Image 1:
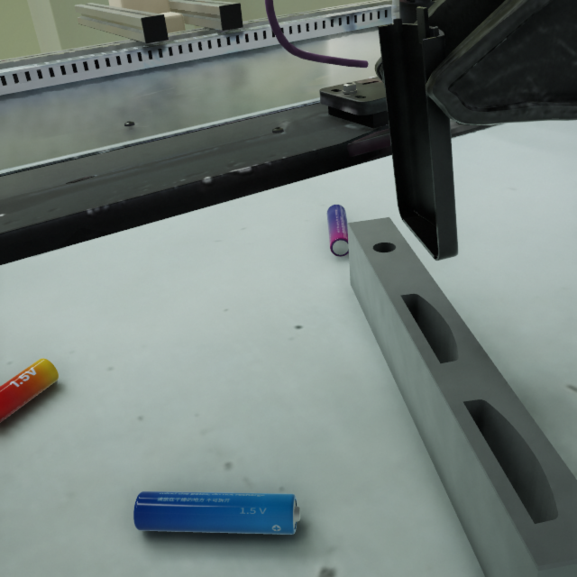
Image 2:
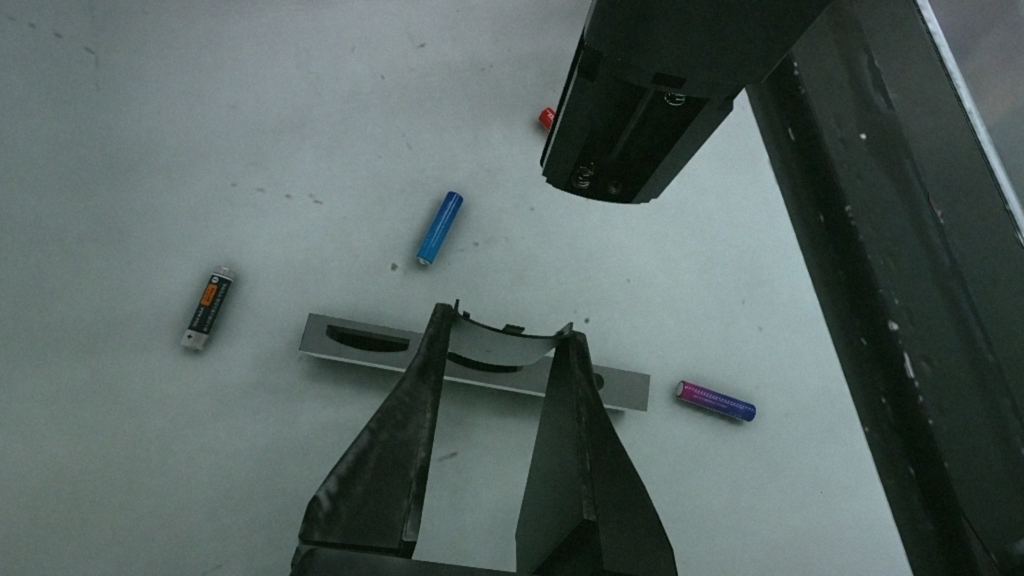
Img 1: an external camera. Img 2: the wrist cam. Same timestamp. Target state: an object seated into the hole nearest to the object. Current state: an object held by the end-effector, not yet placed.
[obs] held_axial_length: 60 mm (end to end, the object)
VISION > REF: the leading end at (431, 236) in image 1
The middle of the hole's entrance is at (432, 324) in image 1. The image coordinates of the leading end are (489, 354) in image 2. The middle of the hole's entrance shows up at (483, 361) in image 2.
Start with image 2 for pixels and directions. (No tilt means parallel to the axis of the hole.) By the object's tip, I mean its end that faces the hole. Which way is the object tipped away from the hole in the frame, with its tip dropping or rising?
dropping
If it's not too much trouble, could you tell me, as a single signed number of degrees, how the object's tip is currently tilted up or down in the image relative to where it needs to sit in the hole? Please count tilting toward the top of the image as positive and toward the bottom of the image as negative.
-5°
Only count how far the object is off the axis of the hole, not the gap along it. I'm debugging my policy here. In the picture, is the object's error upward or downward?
Upward
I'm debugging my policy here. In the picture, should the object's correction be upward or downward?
Downward
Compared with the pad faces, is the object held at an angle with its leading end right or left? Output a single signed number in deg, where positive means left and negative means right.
-1
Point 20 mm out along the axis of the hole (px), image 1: (434, 267)
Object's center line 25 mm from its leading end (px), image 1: (424, 151)
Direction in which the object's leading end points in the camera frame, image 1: [0.18, 0.87, 0.46]
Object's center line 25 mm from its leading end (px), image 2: (498, 342)
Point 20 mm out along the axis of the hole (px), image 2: (486, 358)
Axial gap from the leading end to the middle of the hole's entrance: 30 mm
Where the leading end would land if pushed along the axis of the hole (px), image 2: (484, 360)
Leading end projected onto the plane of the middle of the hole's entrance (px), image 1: (429, 323)
